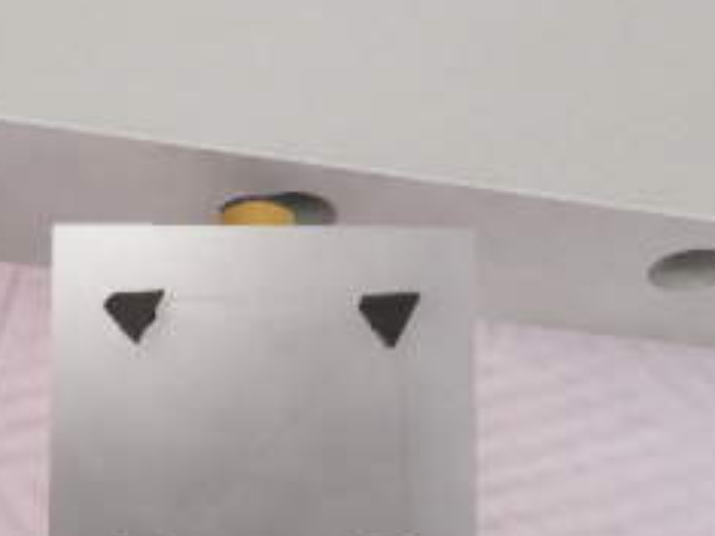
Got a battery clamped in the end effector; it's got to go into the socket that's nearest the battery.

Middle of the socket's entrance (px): (290, 216)
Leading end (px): (255, 211)
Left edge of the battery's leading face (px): (217, 212)
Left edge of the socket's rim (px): (243, 218)
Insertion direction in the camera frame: [-0.01, -0.82, 0.57]
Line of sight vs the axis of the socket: 59°
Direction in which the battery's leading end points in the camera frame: [0.00, -0.85, 0.53]
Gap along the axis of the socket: 0.0048 m
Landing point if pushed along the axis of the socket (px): (254, 182)
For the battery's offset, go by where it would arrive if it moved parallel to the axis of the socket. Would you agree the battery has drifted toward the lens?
Yes
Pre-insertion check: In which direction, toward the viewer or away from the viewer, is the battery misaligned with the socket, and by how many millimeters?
Toward the viewer, 9.8 mm
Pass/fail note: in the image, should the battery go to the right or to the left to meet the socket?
To the right
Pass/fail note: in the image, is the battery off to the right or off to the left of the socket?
Off to the left
